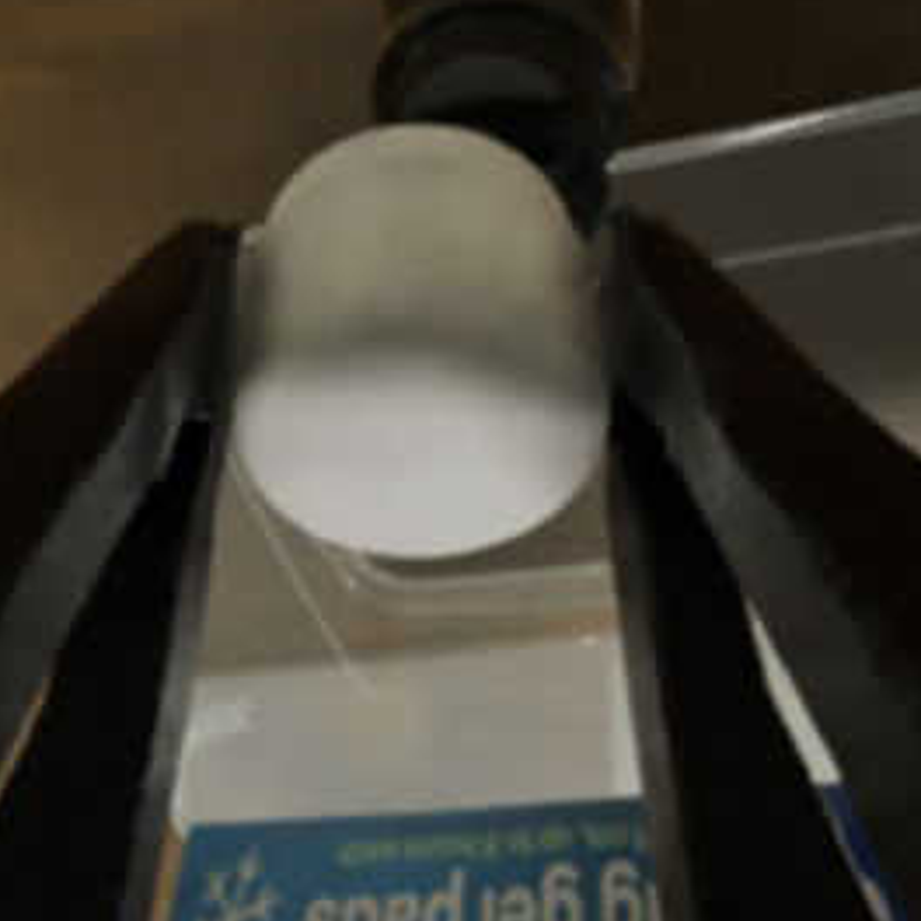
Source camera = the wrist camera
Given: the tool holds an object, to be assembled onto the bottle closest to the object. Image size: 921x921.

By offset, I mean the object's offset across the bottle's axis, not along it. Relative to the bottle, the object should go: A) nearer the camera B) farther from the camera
A
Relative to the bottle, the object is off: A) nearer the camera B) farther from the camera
B
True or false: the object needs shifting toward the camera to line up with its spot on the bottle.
True
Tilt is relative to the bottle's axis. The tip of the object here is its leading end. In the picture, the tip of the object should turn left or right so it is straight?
right
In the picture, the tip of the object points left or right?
left
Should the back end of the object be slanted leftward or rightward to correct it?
It should be slanted leftward.
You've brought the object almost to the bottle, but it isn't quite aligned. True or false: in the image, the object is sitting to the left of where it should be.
True
